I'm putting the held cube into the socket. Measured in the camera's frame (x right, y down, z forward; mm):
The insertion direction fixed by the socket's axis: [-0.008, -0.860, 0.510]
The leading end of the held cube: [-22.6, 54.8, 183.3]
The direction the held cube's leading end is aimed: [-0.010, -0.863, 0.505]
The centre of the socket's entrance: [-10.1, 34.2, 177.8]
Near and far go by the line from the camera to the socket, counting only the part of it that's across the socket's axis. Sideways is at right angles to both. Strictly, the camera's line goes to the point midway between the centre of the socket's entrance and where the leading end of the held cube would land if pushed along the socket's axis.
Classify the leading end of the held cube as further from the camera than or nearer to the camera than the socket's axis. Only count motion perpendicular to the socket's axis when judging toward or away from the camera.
further
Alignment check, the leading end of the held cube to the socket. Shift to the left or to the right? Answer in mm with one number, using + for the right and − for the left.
+11.2
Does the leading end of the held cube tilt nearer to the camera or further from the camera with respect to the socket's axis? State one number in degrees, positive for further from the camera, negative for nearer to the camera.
0
